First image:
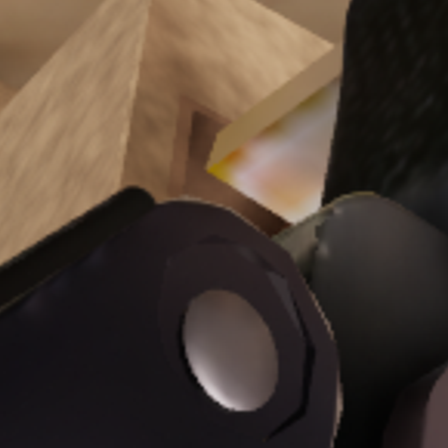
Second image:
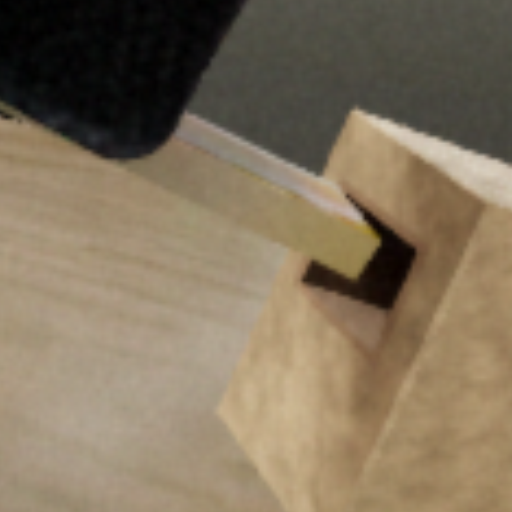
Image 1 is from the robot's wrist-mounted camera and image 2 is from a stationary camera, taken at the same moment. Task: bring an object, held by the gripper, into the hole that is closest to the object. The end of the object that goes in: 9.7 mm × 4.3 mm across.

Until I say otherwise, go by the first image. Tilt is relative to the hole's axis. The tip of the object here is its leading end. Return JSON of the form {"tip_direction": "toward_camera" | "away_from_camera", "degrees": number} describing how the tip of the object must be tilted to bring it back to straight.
{"tip_direction": "toward_camera", "degrees": 3.3}
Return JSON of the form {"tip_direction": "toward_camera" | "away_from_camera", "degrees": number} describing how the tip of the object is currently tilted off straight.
{"tip_direction": "away_from_camera", "degrees": 3.3}
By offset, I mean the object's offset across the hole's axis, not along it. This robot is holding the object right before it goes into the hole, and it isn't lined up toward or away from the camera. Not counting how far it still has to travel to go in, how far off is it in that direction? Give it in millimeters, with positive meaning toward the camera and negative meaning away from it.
+4.6 mm
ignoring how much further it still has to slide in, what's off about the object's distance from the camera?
it's too close
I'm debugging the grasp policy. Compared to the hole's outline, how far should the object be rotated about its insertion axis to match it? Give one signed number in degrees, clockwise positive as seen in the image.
-8.7°
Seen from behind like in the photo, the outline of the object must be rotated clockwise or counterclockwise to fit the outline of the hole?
counterclockwise
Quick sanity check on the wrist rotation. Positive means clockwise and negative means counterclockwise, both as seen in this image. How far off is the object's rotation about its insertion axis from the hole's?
8.7°
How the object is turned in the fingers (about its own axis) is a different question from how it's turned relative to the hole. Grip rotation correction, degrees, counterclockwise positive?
+7.6°
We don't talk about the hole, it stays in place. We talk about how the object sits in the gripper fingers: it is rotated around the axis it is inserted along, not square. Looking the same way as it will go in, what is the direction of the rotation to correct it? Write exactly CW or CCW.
CCW
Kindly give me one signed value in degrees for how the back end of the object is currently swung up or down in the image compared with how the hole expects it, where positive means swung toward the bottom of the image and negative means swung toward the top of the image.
+5.0°
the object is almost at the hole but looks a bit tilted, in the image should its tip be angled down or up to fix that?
its tip should be angled down.
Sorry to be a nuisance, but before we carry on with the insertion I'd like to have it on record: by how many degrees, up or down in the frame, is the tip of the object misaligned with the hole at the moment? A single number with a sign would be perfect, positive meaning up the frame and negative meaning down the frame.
+5.0°
